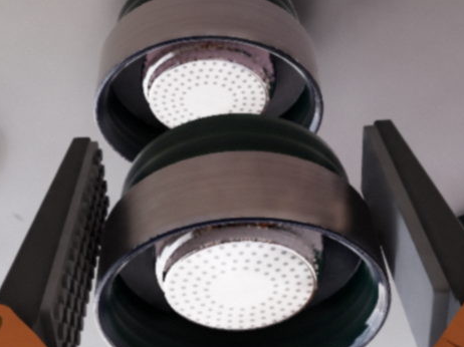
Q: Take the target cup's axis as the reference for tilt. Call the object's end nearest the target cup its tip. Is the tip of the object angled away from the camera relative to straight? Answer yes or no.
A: yes

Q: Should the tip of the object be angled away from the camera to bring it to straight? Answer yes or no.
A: no

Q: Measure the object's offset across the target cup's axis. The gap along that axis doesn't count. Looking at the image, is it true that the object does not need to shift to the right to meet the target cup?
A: Yes

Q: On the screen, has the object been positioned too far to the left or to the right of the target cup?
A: It has been positioned too far to the right.

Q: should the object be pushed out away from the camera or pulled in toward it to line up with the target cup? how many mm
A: pushed out away from the camera, 2 mm

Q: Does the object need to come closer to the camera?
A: No.
